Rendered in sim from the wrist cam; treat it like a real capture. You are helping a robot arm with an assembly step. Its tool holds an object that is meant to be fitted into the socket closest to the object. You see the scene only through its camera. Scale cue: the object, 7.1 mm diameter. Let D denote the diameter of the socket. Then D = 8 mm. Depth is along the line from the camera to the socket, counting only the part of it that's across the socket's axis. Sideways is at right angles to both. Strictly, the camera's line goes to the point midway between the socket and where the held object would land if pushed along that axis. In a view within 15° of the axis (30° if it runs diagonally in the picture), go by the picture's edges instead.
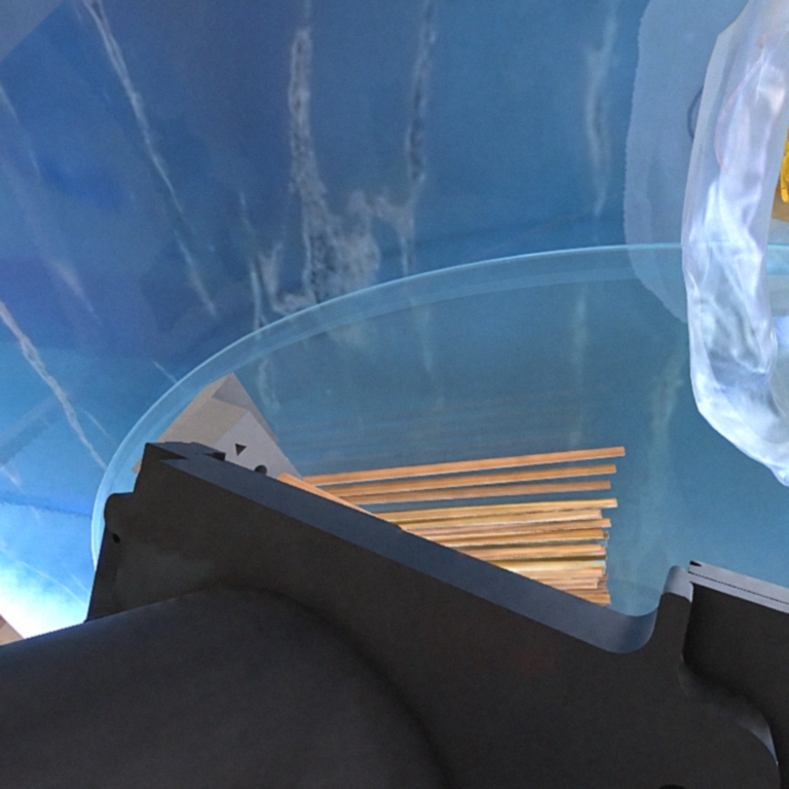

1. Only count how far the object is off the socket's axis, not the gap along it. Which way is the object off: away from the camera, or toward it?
toward
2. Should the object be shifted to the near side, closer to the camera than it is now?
No
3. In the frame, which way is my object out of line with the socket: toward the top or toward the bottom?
top
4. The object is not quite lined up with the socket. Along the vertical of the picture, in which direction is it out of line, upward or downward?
Upward
